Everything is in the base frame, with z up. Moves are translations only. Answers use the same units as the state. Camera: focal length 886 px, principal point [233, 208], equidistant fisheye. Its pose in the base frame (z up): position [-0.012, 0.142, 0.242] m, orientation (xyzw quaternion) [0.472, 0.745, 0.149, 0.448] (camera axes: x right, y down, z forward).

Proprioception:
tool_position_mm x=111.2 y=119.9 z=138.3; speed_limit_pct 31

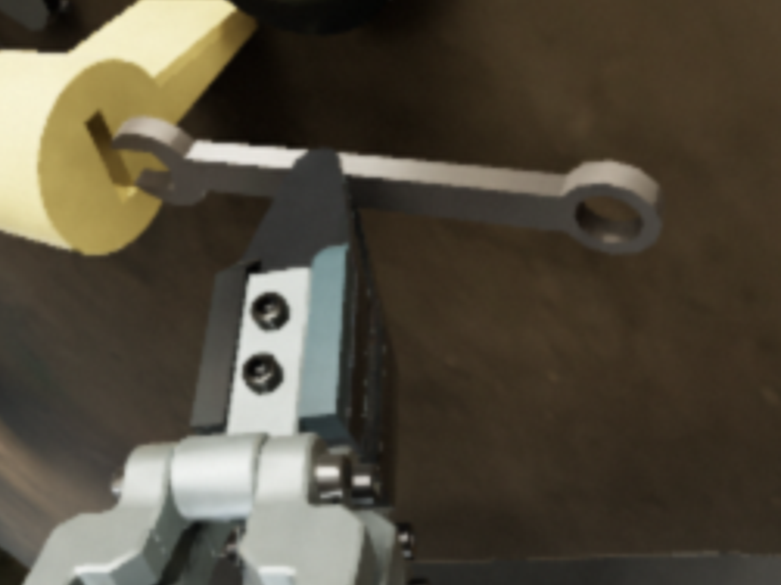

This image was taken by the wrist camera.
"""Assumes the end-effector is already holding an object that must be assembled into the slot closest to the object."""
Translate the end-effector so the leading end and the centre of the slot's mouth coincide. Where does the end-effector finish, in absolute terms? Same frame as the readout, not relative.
x=115.9 y=115.0 z=137.0
